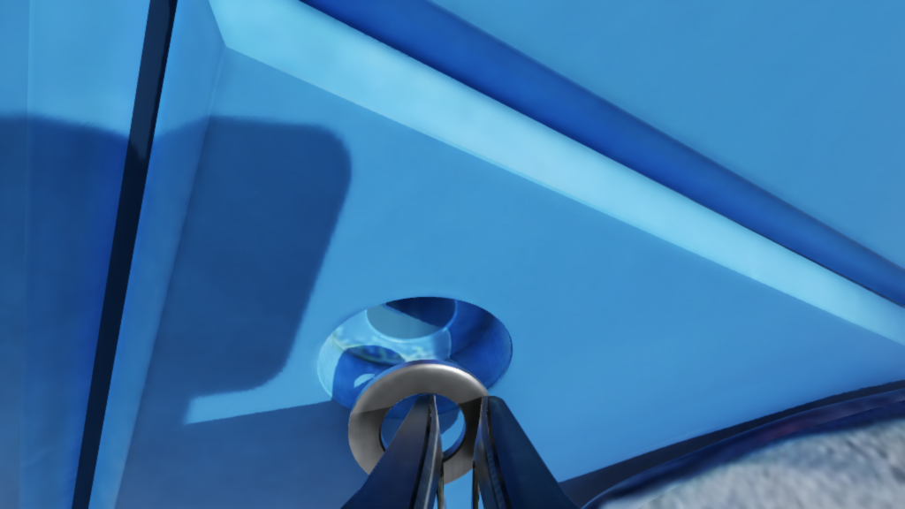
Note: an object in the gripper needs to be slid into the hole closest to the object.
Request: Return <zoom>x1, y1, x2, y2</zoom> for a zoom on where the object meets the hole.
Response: <zoom>220, 119, 610, 509</zoom>
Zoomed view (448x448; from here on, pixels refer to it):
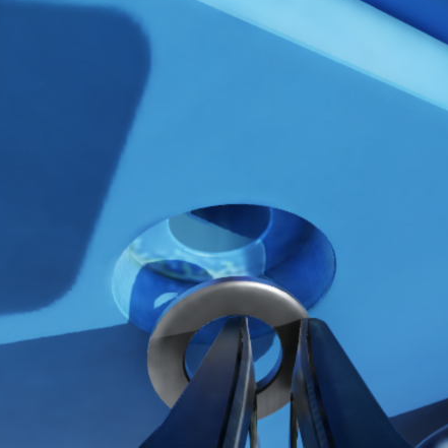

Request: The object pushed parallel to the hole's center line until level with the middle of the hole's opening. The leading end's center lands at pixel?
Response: x=228, y=310

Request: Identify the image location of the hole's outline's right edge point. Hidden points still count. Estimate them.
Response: x=336, y=268

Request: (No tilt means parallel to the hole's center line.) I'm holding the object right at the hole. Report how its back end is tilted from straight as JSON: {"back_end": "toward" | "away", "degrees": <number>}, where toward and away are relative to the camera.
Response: {"back_end": "toward", "degrees": 23}

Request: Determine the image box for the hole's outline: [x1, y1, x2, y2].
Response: [113, 204, 334, 344]

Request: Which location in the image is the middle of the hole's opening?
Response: x=227, y=282

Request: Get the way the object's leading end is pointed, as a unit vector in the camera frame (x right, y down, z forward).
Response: [-0.15, -0.29, 0.95]

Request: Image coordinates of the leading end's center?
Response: x=232, y=349

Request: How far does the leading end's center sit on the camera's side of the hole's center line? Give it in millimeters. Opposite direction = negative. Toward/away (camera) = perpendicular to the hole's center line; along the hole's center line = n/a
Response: -8.6

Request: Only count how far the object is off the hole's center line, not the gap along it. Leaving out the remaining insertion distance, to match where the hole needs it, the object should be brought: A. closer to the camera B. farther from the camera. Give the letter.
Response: A

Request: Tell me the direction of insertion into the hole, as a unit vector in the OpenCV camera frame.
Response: [-0.14, -0.64, 0.76]
